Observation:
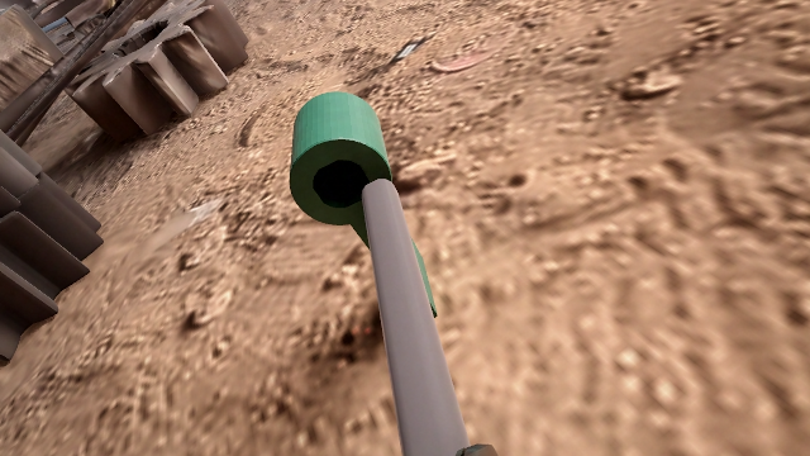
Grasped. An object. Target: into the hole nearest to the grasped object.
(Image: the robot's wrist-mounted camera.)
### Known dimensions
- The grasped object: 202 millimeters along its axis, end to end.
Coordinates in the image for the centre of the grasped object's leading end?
(379, 195)
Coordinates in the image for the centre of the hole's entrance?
(341, 184)
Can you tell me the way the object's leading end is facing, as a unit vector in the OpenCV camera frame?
[-0.15, -0.53, 0.84]
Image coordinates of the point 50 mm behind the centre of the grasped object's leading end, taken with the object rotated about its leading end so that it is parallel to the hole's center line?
(405, 335)
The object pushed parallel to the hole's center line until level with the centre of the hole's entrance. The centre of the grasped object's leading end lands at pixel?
(376, 177)
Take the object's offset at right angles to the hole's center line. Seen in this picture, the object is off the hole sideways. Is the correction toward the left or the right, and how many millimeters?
Toward the left, 10.2 mm
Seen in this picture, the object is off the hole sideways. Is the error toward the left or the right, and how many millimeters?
Toward the right, 10.2 mm
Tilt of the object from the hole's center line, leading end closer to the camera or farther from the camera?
Farther
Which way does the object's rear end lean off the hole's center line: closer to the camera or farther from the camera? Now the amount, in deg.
Closer, 4.7°
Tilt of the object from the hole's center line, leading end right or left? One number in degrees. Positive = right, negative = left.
-0.7
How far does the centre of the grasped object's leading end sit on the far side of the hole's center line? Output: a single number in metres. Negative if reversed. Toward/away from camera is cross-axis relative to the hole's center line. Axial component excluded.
-0.0010
